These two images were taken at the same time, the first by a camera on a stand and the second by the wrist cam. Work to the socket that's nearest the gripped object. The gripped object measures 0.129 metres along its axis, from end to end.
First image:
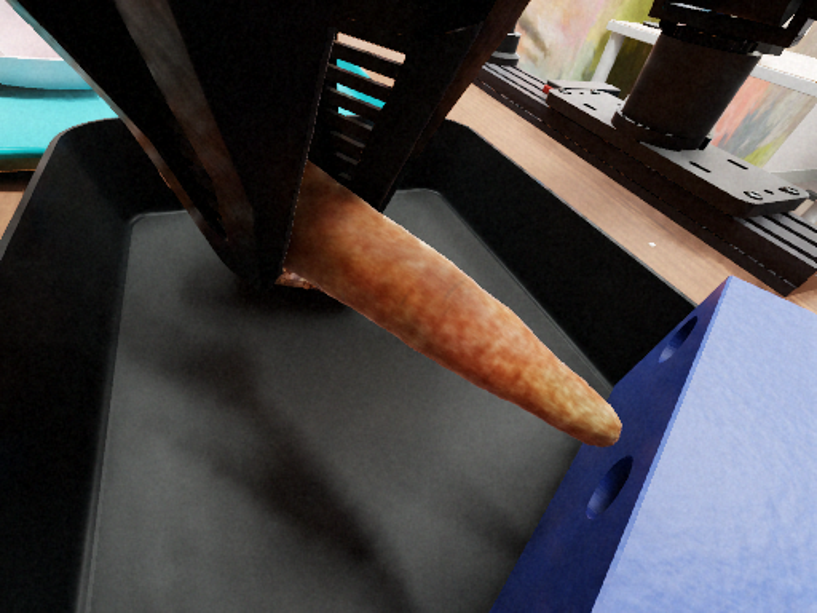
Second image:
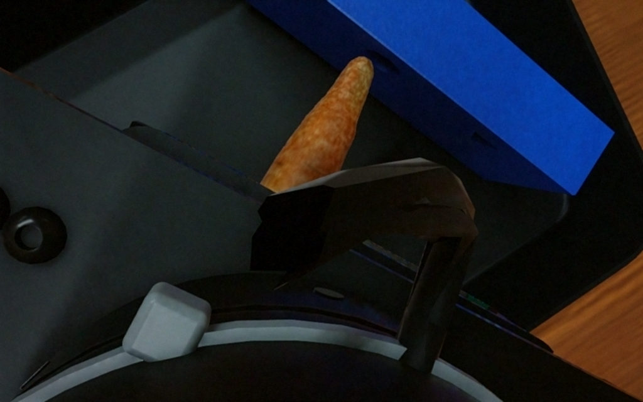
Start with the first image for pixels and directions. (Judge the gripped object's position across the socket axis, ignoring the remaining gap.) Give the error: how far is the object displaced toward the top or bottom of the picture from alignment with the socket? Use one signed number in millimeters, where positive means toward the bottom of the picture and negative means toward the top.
-7.9 mm
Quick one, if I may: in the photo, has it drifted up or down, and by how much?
Up, 7.9 mm
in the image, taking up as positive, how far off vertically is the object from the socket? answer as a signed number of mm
+7.9 mm
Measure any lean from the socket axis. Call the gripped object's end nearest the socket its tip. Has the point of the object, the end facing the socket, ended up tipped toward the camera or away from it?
Away from it
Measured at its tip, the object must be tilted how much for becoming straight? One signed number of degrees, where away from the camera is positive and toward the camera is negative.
-7°
